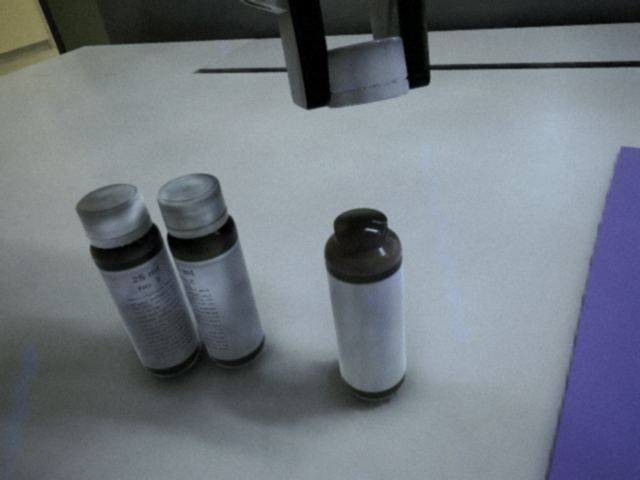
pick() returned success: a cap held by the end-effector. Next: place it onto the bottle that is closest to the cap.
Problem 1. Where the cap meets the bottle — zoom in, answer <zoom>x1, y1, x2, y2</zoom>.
<zoom>220, 0, 510, 290</zoom>
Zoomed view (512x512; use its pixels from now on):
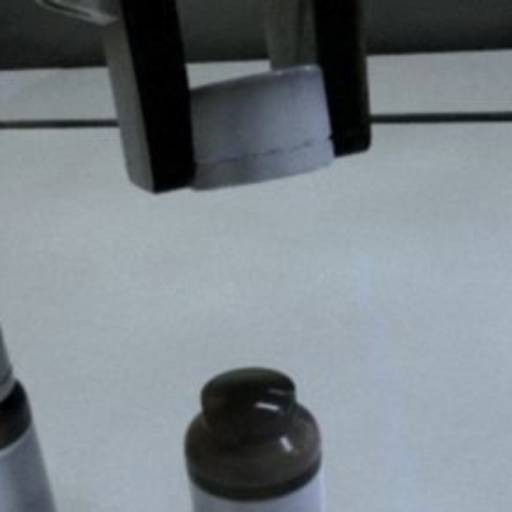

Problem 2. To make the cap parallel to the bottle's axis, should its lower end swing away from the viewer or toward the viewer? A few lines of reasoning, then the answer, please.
If it were straight, the cap would be seen about 71° from end-on
It's seen about 86° from end-on
Its top leans 86 - 71 = 15° away from the viewer, so its lower end points toward the viewer
Final answer: away

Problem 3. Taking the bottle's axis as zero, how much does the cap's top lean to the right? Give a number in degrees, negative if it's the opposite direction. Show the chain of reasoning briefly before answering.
Lower end at [260, 177]
10 mm back along its center line: [249, 104]
If it were straight, that would be at [256, 106]
The difference has a component of 5.8 px to the left
At about 7.19 px/mm, that's 5.8 / 7.19 = 0.8 mm
Its top leans asin(0.8 / 10) = 5° that way, so its lower end points to the right
Final answer: -5
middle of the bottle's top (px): [247, 391]
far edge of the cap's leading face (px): [260, 172]
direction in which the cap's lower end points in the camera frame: [0.18, 0.93, 0.32]
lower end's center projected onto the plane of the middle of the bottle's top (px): [274, 386]
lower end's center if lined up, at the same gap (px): [229, 182]
